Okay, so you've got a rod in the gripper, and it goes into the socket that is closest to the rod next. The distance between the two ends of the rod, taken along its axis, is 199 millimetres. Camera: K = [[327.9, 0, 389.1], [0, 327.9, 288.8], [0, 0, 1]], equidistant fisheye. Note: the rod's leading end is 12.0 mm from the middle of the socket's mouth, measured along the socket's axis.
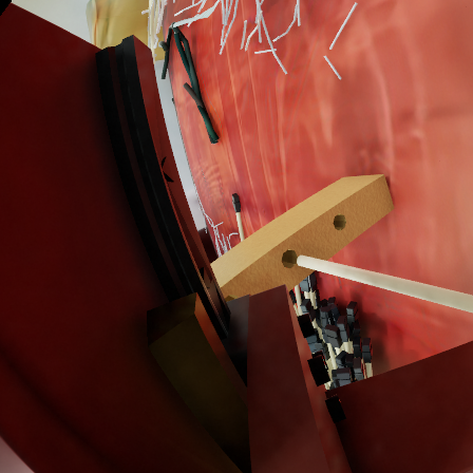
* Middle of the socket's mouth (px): (289, 258)
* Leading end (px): (301, 260)
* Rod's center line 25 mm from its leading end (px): (337, 269)
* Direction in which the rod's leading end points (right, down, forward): [-0.75, -0.20, 0.63]
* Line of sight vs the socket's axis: 33°
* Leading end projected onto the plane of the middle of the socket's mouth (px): (287, 257)
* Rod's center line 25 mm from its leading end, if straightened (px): (337, 268)
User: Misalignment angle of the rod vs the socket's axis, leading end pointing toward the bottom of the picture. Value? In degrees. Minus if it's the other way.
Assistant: -1
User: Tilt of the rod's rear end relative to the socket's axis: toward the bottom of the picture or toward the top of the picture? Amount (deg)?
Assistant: Down, 1°
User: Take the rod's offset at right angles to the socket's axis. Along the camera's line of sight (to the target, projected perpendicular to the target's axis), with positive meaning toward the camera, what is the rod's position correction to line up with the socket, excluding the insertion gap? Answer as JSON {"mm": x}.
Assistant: {"mm": -1.5}
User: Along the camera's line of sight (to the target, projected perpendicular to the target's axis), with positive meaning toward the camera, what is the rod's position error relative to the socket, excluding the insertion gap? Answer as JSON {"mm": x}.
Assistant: {"mm": 1.5}
